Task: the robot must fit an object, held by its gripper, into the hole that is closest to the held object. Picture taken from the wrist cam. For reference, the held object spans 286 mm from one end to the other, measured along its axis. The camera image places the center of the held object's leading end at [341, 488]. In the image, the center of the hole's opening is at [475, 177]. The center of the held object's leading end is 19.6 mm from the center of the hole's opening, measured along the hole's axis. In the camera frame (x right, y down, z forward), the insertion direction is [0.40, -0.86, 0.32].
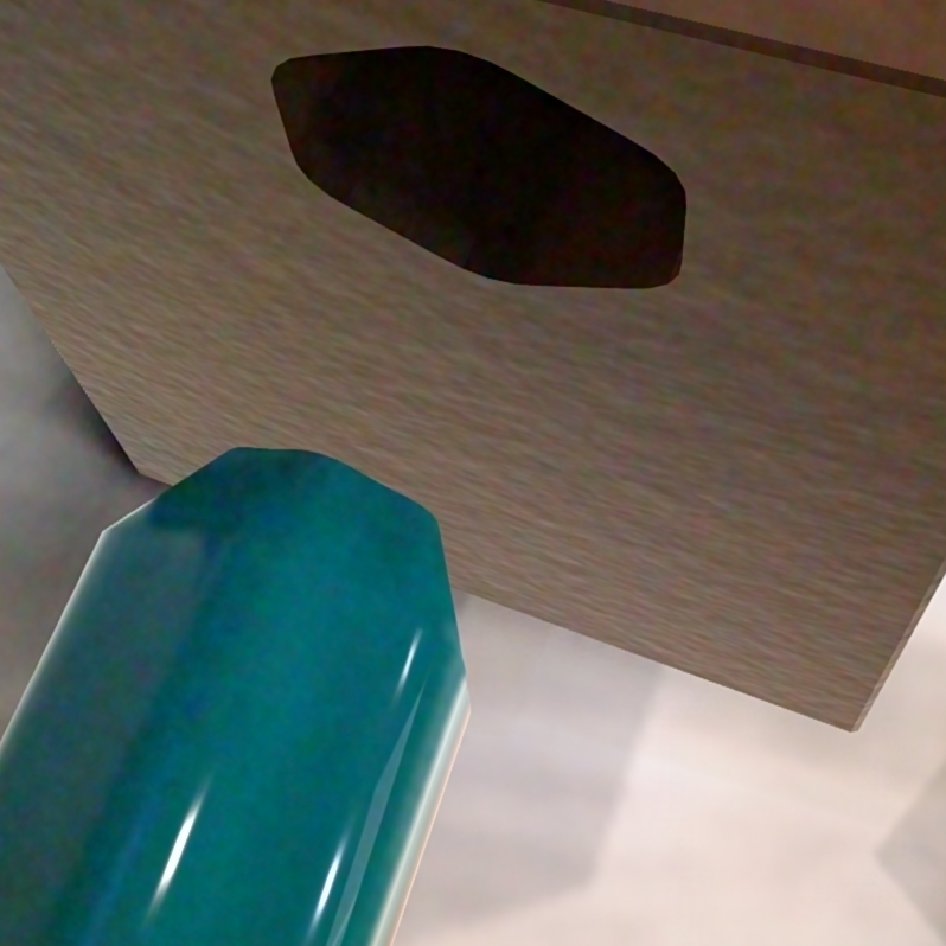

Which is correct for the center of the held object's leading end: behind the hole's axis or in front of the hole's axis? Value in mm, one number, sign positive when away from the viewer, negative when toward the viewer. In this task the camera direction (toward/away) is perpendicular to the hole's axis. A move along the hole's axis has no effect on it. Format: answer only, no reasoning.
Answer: 0.0
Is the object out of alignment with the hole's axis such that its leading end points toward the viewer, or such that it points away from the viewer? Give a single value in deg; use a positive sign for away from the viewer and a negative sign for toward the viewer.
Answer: 5
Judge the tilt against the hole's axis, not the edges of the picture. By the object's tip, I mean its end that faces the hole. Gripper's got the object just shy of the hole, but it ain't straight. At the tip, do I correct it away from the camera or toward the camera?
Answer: Toward
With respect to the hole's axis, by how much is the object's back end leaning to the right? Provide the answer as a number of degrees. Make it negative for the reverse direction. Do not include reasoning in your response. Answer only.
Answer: 1
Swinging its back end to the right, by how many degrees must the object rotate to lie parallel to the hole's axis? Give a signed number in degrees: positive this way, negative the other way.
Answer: -1
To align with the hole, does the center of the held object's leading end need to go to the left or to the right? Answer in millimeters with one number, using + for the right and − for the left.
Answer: 0.1
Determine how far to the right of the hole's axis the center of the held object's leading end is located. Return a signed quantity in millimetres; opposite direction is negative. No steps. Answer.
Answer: -0.1
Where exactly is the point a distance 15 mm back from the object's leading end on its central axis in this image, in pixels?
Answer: [232, 755]
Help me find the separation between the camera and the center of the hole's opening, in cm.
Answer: 10.1 cm
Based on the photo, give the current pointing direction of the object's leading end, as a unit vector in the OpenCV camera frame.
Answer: [0.39, -0.83, 0.41]
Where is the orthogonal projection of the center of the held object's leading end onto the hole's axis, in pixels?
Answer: [342, 489]
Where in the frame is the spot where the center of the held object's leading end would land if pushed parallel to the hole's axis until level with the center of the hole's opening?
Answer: [474, 176]
